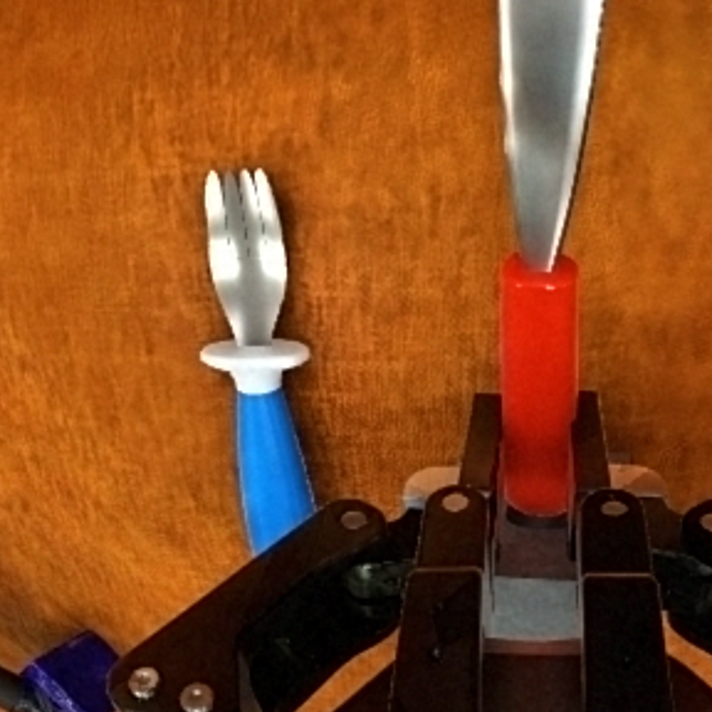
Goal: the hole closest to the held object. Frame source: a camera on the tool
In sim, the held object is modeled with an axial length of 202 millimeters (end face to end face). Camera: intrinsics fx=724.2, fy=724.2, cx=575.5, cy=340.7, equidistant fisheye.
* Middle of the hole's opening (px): [540, 514]
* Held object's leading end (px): [539, 507]
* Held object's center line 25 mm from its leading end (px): [539, 450]
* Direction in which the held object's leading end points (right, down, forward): [-0.04, 0.72, 0.69]
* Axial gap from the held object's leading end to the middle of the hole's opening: 2 mm
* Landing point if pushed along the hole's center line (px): [539, 514]

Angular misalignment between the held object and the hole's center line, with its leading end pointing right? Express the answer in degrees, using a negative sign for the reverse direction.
0

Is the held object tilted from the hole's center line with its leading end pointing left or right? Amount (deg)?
0°

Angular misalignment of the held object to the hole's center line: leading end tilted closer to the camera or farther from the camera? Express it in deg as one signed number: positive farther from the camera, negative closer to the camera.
19

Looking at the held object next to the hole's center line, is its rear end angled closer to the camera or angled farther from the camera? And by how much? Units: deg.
19° closer

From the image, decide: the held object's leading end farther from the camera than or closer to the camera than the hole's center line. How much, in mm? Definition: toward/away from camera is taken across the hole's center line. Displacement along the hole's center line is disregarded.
0 mm
